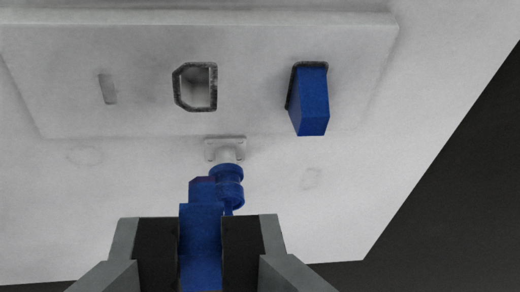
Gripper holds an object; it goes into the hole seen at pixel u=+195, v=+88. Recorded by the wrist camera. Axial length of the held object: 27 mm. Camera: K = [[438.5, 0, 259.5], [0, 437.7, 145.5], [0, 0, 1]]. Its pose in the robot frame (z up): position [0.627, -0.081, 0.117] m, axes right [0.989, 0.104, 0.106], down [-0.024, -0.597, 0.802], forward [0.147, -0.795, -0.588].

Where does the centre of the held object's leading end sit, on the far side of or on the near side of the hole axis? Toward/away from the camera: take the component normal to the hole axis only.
far side
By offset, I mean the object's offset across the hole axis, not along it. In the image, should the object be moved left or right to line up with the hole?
Left
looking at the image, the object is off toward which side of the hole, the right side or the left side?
the right side
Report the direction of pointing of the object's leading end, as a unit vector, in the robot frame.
[0.01, -0.13, -0.99]
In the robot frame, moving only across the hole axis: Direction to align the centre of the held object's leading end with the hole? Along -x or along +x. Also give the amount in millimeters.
1.5 mm -x
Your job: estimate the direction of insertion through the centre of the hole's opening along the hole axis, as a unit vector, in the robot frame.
[0.00, 0.00, -1.00]
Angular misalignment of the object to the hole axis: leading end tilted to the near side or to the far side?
far side
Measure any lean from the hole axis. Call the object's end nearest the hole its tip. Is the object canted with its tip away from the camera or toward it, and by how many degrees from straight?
Tip away from the camera, 7°
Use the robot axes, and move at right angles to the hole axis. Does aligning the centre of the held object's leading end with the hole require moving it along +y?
yes
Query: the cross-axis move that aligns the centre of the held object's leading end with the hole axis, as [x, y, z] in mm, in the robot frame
[-1.5, 15.5, 0.0]
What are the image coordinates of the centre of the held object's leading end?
(202, 193)
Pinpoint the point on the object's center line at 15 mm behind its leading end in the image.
(203, 234)
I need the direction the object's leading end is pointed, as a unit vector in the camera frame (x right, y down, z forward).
[-0.11, -0.72, 0.69]
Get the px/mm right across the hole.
3.1
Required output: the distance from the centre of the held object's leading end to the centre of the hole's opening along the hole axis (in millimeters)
30.8
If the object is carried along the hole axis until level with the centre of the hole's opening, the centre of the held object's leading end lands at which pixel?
(200, 119)
